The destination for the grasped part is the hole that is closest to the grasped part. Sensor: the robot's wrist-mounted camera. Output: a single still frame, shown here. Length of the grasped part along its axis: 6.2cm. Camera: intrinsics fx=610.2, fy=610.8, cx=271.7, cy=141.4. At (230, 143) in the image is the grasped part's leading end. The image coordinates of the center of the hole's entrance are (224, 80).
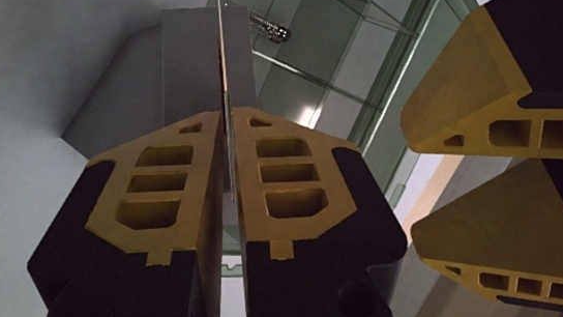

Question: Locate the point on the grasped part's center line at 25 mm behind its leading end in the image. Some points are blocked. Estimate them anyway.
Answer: (227, 101)

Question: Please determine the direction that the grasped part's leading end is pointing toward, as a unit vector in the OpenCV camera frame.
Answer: [-0.03, 0.46, 0.89]

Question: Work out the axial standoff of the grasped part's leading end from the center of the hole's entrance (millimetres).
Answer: 2.0

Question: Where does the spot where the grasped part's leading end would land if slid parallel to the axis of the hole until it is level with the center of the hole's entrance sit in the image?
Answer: (230, 146)

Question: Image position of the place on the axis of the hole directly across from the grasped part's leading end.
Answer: (224, 77)

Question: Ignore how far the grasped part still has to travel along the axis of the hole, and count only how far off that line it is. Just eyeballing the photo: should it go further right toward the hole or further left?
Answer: It should go further left.

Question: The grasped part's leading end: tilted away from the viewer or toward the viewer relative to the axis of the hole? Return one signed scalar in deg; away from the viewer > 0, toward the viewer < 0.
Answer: +0.1

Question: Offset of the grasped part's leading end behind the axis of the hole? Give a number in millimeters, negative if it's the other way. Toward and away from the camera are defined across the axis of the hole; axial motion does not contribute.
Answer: -24.2

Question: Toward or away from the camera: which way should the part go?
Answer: Away from the camera
